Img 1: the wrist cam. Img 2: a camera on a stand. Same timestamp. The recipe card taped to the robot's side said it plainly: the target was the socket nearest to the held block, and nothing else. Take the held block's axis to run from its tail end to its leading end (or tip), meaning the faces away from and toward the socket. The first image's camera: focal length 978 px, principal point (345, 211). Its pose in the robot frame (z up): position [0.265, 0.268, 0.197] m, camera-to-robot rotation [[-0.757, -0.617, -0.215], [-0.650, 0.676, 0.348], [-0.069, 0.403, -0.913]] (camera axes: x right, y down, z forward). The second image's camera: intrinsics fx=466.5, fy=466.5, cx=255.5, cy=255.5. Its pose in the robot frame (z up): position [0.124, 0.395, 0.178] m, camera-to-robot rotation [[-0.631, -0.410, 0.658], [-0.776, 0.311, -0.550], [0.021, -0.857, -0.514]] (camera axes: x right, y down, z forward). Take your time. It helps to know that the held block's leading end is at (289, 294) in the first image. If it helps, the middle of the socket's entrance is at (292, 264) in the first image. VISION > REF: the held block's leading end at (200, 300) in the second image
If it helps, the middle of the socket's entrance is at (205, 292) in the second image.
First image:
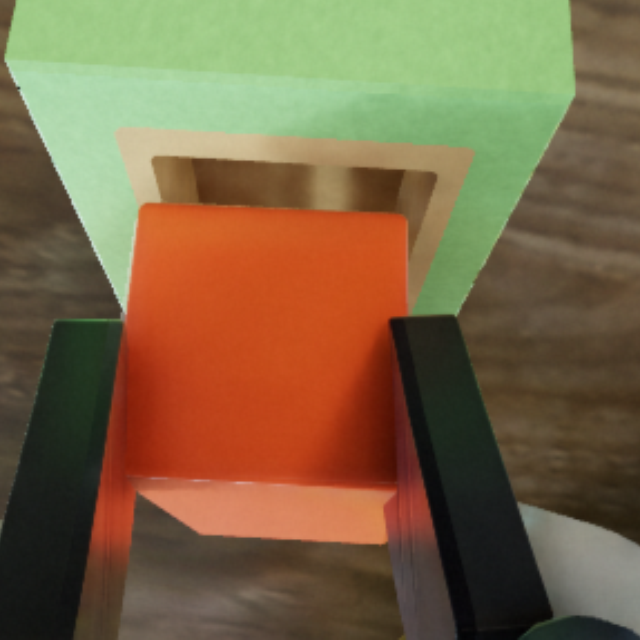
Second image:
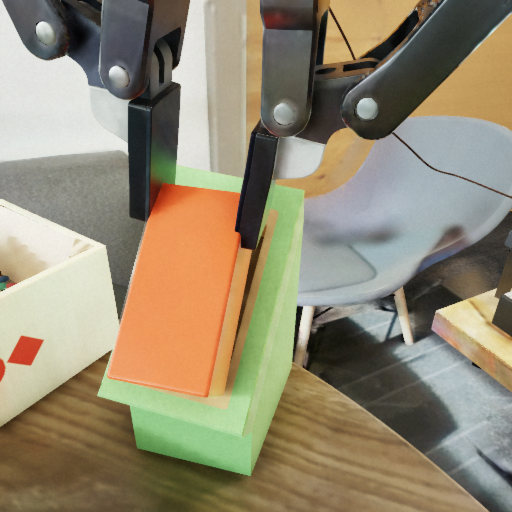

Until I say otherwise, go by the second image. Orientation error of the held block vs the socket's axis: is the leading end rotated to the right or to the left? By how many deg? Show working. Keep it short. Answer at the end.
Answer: Leading end at (200, 300)
20 mm back along its center line: (185, 287)
If it were straight, that would be at (187, 287)
The difference has a component of 1.3 px to the left
At about 3.23 px/mm, that's 1.3 / 3.23 = 0.4 mm
Its tail end leans asin(0.4 / 20) = 1° that way, so its leading end points to the right
So: Right, 1 degree
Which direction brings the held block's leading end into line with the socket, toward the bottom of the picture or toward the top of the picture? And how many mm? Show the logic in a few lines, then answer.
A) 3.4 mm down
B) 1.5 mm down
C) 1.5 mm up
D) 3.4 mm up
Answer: Leading end at (200, 300), socket at (205, 292)
Gap along the axis ≈ 2.9 mm
Pushed straight in, it lands at (202, 302)
Its miss has a component of 9.6 px toward the bottom of the picture
Scale that way ≈ 2.79 px/mm
Offset = 9.6 / 2.79 = 3.4 mm
So: D
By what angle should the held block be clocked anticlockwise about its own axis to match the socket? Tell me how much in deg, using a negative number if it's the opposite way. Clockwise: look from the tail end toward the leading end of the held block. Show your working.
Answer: Across its leading end, its midline runs from (180, 388) to (217, 220)
Matched to the socket, that would run from (174, 387) to (223, 221)
So it's rolled about 4° anticlockwise
So: -4
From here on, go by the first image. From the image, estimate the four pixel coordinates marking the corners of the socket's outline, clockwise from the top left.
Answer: (149, 154), (439, 171), (384, 335), (195, 325)
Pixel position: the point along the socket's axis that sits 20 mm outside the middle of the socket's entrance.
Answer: (283, 414)
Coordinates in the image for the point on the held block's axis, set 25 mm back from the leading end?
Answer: (274, 483)
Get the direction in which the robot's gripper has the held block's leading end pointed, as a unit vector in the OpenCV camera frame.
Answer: [0.05, -0.92, 0.40]
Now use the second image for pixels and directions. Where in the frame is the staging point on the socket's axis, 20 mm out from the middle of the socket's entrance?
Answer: (192, 278)
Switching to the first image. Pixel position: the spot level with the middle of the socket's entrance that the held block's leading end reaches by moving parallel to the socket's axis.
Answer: (291, 273)
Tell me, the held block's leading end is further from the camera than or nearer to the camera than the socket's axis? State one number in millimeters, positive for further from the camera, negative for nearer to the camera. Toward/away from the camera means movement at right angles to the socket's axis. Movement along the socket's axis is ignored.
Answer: 3.6
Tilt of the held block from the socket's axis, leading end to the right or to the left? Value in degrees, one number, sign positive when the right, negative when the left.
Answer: 1
